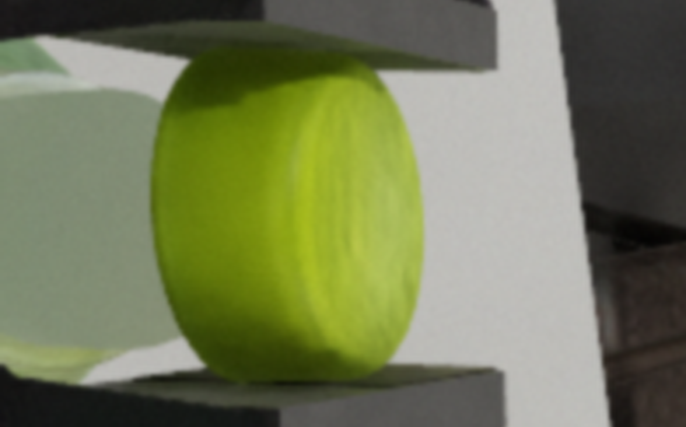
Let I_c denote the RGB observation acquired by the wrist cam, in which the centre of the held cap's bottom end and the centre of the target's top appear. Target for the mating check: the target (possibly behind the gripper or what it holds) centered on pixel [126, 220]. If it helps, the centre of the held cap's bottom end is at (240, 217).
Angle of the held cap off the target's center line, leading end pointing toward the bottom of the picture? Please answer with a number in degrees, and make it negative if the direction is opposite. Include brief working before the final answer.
Leading end at (240, 217)
10 mm back along its center line: (352, 217)
If it were straight, that would be at (319, 215)
The difference has a component of 2.5 px toward the bottom of the picture
At about 11.09 px/mm, that's 2.5 / 11.09 = 0.2 mm
Its back end leans asin(0.2 / 10) = 1° that way, so its leading end points toward the top of the picture
Final answer: -1

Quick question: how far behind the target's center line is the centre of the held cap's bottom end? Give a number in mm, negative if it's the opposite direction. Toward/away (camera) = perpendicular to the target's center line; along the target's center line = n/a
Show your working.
Leading end at (240, 217), target at (126, 220)
Gap along the axis ≈ 22.0 mm
Pushed straight on, it lands at (80, 220)
Its miss has a component of 46.0 px toward the viewer
Scale that way ≈ 9.92 px/mm
Offset = 46.0 / 9.92 = 4.6 mm
Final answer: -4.6

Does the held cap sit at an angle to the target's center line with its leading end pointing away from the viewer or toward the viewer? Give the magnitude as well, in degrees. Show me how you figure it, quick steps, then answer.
If it were straight, the held cap would be seen about 38° from end-on
It's seen about 65° from end-on
Its back end leans 65 - 38 = 27° away from the viewer, so its leading end points toward the viewer
Final answer: Toward, 27°

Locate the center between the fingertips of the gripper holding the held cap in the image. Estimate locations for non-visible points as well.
(375, 220)

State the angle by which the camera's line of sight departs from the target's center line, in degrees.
35°

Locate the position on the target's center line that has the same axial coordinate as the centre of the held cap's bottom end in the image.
(284, 217)

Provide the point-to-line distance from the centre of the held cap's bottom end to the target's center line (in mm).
4.6 mm
